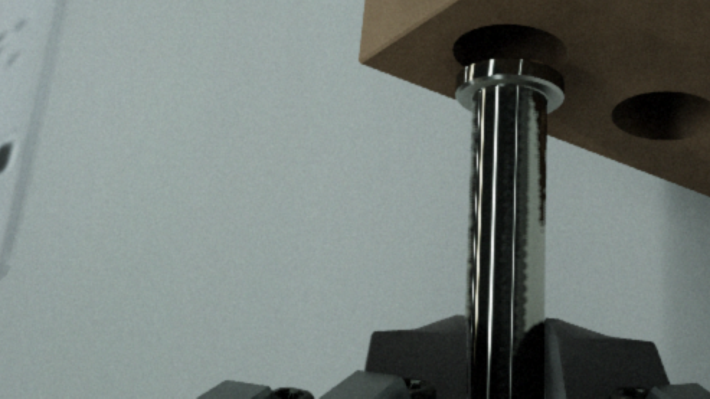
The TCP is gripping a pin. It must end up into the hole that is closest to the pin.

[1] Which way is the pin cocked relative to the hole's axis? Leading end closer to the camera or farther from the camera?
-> closer
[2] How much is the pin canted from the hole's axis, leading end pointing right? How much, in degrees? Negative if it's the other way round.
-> -1
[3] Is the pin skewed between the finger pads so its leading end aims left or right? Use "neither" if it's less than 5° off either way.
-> neither
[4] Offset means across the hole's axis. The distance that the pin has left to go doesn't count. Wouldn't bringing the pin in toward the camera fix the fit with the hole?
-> Yes
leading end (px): (510, 78)
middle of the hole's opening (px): (510, 53)
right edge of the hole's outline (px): (568, 56)
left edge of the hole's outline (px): (452, 50)
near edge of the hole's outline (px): (512, 24)
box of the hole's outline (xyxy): [452, 24, 568, 80]
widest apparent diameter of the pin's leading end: 108 px
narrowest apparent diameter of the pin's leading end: 45 px
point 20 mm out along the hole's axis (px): (504, 170)
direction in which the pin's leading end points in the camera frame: [0.03, -0.88, 0.46]
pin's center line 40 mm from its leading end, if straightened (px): (498, 325)
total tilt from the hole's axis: 4°
